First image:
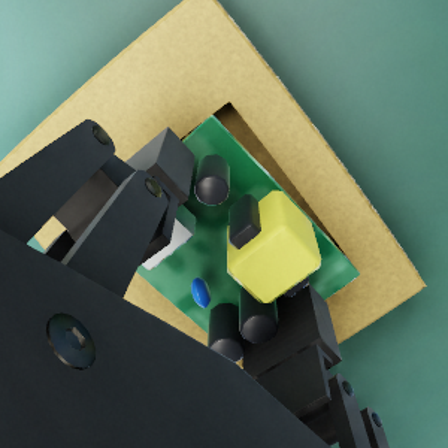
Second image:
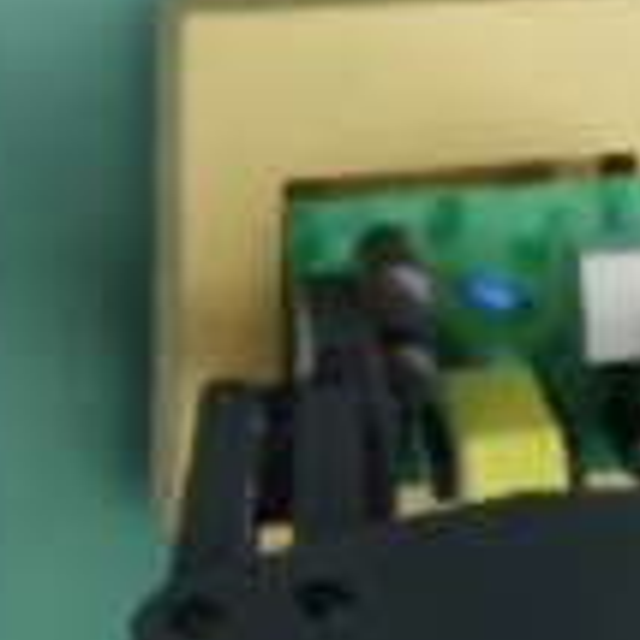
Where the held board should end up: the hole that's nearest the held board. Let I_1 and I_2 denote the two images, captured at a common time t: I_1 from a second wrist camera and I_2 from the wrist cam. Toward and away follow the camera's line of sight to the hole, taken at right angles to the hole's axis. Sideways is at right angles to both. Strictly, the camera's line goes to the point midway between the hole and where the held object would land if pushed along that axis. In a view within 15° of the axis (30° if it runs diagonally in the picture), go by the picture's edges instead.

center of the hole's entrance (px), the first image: [231, 237]
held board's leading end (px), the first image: [226, 250]
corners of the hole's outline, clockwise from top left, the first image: [104, 199], [229, 100], [359, 273], [232, 354]
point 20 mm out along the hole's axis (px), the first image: [222, 269]
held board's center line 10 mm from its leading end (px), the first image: [226, 275]
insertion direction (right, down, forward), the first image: [0.12, -0.23, 0.97]
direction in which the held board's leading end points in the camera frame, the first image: [0.03, -0.41, 0.91]
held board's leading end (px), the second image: [485, 330]
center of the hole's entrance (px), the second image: [463, 306]
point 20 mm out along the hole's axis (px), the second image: [530, 385]
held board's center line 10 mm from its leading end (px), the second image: [503, 368]
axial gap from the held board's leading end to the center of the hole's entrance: 0.75 cm
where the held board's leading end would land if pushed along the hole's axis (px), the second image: [462, 302]
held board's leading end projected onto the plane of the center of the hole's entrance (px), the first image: [230, 238]
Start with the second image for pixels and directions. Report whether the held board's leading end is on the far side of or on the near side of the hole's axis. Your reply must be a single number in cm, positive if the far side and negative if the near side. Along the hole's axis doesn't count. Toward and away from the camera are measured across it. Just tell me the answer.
-0.05
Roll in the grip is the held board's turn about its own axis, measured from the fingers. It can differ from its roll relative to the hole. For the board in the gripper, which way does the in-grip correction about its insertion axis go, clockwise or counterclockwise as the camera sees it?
clockwise
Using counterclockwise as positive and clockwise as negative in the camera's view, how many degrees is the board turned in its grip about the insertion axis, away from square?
+2.9°
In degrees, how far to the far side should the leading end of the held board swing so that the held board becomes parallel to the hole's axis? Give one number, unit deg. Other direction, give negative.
-9.4
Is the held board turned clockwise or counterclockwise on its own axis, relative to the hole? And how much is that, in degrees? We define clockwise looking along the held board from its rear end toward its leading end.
3.8 deg counterclockwise
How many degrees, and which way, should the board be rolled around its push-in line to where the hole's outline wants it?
3.8° clockwise.
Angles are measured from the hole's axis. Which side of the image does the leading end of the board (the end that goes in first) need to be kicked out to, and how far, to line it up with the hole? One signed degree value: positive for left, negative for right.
7.2°
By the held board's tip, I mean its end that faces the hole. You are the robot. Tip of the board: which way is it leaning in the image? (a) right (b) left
a
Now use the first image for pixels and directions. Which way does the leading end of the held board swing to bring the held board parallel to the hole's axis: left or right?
right
